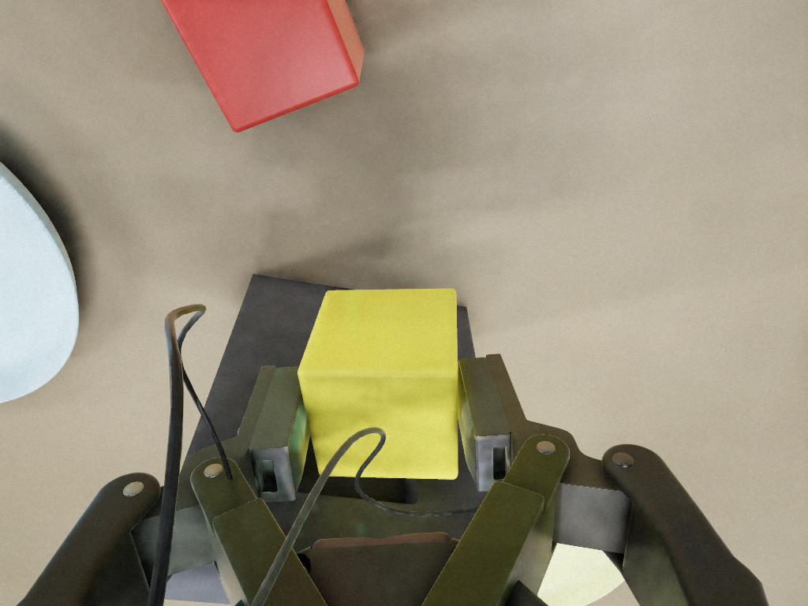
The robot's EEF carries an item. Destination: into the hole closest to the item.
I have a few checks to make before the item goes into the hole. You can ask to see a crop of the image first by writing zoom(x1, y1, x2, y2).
zoom(130, 226, 510, 606)
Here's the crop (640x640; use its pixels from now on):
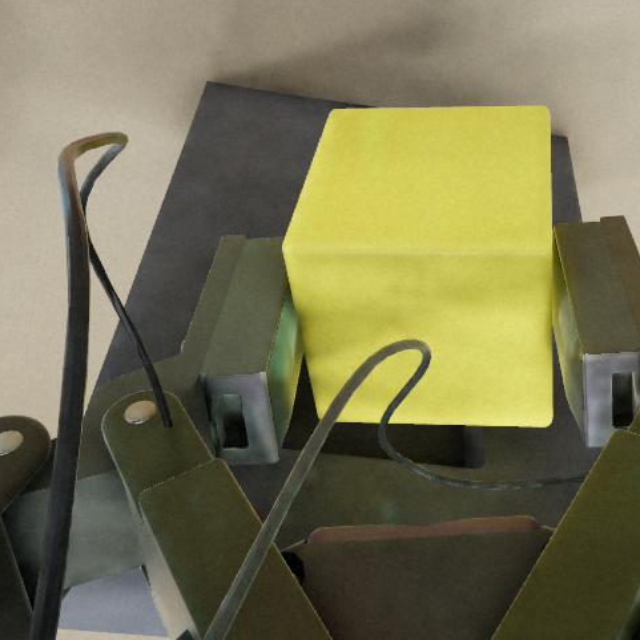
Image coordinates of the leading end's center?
[443, 342]
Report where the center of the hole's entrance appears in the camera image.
[368, 357]
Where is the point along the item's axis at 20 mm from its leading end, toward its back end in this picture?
[437, 277]
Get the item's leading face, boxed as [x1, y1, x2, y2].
[317, 270, 552, 430]
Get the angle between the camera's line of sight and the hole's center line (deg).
40.0
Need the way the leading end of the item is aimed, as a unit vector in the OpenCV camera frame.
[0.06, 0.83, 0.55]
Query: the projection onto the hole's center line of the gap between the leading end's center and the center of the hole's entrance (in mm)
8.0
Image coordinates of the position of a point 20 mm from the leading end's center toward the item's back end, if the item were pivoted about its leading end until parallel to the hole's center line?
[461, 281]
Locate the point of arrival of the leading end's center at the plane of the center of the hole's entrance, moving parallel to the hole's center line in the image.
[437, 364]
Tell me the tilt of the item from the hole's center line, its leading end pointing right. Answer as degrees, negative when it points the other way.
15.2
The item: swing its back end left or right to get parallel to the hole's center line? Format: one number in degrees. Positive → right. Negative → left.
15.2
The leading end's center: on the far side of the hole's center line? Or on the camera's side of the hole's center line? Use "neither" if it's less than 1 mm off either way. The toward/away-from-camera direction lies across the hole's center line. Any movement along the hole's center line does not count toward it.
Far side
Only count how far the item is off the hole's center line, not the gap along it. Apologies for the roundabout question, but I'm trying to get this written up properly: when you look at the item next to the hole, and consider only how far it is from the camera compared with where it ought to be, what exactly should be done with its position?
Move it closer to the camera
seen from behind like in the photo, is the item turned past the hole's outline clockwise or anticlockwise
clockwise
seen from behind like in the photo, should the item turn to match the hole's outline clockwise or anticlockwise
anticlockwise
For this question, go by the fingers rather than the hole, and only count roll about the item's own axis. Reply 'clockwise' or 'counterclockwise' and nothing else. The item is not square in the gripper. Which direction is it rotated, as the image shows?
clockwise
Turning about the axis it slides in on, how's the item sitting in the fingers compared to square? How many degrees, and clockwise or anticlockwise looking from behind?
6.2 degrees clockwise
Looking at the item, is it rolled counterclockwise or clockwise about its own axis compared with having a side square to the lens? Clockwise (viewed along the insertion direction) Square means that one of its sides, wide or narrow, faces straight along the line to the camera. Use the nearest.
Clockwise
